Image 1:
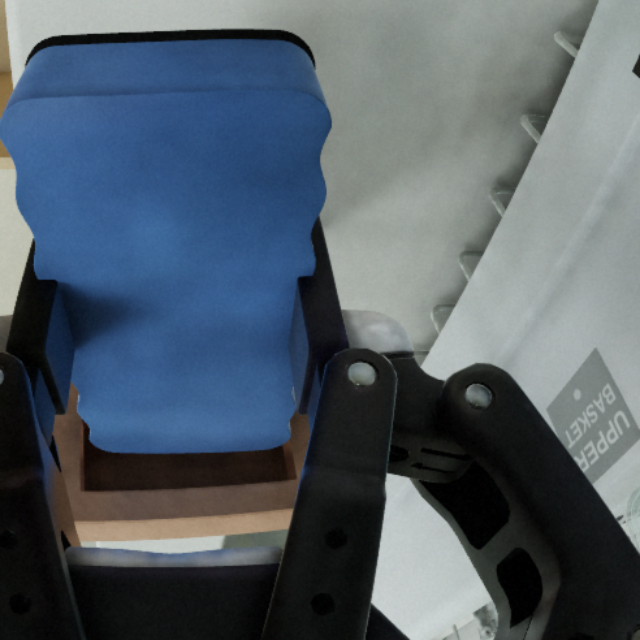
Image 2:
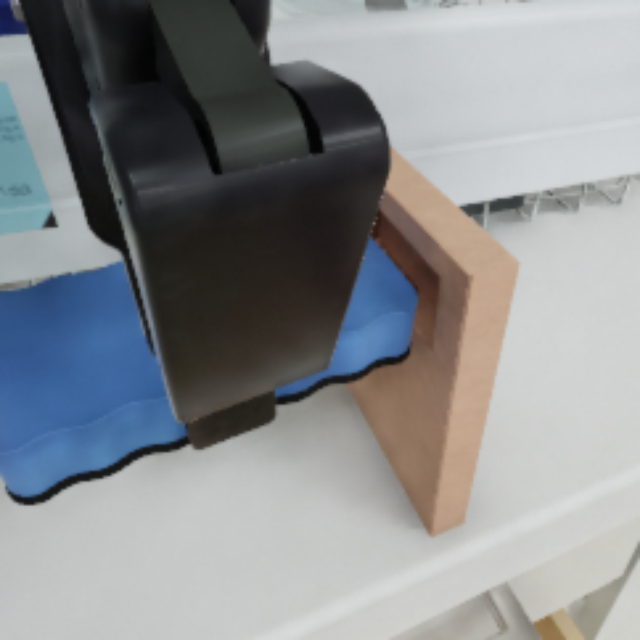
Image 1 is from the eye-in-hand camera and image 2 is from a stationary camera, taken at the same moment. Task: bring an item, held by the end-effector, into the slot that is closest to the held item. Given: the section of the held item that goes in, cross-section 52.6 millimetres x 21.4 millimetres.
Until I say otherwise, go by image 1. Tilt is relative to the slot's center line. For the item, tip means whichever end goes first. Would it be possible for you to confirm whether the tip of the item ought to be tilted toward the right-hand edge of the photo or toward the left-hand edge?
It ought to be tilted toward the left-hand edge.
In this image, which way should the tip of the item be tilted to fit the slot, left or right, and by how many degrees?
Left, 4.5 degrees
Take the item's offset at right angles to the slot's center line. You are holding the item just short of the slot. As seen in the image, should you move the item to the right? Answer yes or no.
No
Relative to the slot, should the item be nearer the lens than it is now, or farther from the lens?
Nearer
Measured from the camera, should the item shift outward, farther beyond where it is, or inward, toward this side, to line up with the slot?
Inward
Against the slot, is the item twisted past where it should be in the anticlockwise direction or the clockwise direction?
clockwise
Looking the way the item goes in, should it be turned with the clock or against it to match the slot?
Against it
